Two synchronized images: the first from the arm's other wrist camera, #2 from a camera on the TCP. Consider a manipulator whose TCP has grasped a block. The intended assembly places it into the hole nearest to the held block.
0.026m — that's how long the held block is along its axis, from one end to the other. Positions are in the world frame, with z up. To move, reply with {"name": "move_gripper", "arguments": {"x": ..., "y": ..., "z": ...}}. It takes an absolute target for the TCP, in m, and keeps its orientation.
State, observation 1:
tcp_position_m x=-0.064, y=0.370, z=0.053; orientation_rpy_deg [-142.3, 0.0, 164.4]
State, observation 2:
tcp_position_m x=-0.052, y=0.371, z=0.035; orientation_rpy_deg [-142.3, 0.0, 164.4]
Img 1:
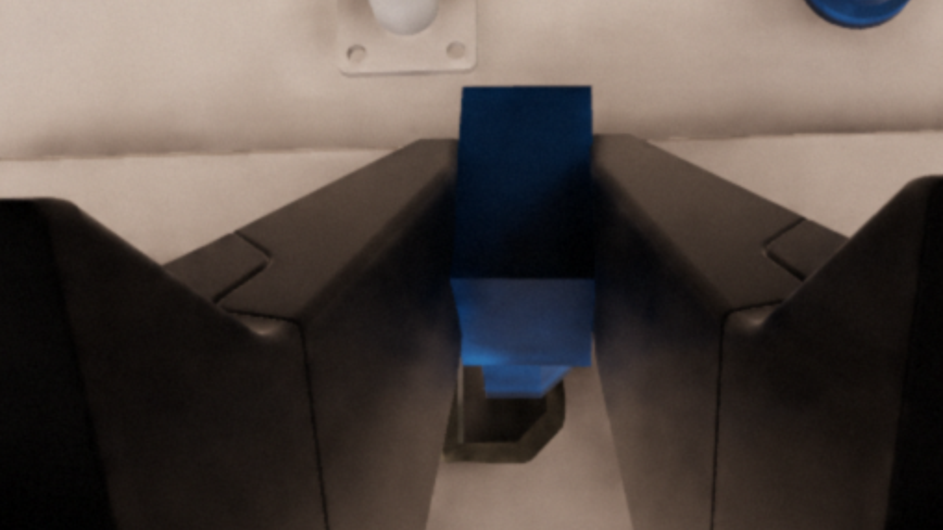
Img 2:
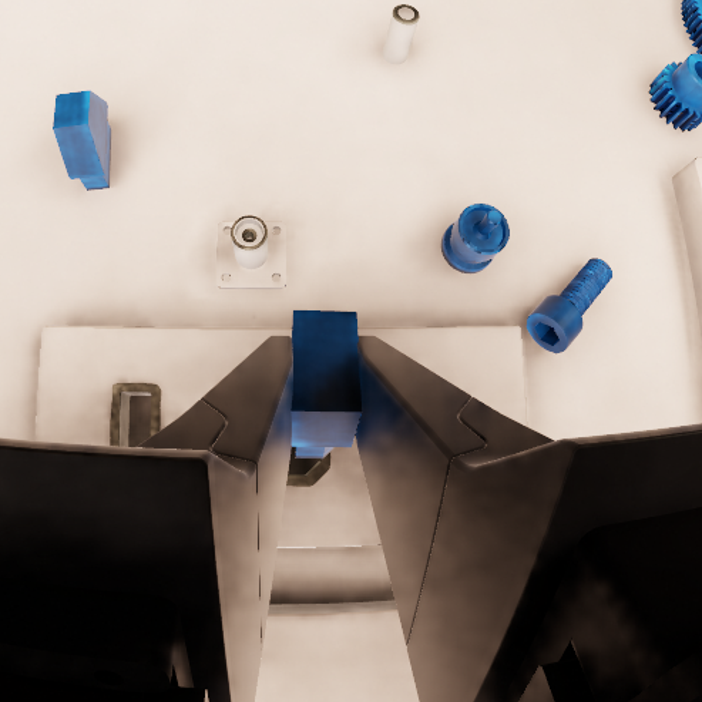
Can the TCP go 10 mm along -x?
{"name": "move_gripper", "arguments": {"x": -0.062, "y": 0.371, "z": 0.035}}
